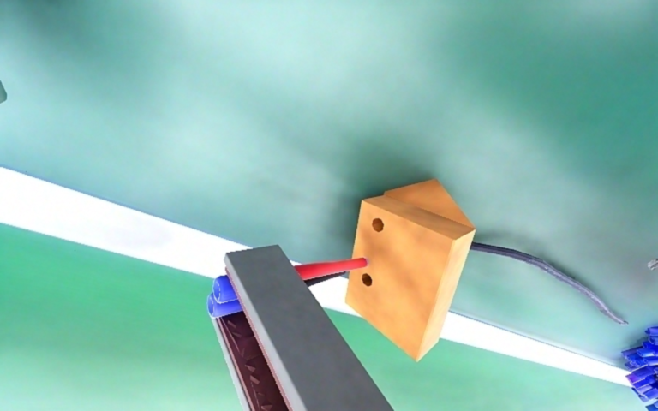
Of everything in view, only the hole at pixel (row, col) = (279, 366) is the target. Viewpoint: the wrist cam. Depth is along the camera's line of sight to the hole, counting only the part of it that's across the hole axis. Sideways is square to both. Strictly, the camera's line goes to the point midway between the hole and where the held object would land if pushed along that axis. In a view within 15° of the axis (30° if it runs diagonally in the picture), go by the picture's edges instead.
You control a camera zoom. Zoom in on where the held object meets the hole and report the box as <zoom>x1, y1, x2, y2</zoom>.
<zoom>300, 220, 400, 320</zoom>
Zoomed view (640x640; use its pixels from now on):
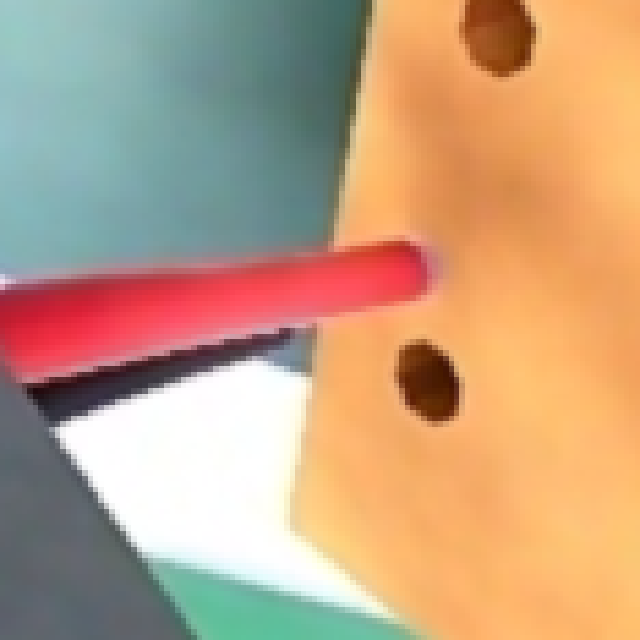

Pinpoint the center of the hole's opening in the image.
(428,382)

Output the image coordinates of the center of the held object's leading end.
(429,265)

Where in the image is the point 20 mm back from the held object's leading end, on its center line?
(255,305)

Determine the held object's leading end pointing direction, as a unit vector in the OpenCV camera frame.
[0.75, -0.01, 0.67]

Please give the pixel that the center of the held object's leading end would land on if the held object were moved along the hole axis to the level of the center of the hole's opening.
(442,260)

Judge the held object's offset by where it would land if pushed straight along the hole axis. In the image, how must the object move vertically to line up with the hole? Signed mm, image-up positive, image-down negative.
-8 mm

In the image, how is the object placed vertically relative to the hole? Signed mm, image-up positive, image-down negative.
+8 mm

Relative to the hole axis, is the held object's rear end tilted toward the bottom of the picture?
No

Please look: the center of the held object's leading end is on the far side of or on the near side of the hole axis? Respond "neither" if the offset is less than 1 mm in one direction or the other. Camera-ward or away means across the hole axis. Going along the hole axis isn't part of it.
Near side

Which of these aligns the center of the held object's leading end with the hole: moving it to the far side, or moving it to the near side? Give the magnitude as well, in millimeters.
Far side, 8 mm

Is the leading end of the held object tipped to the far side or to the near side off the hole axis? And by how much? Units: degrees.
Far side, 4.2 degrees

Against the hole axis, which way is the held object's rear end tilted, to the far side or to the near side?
Near side
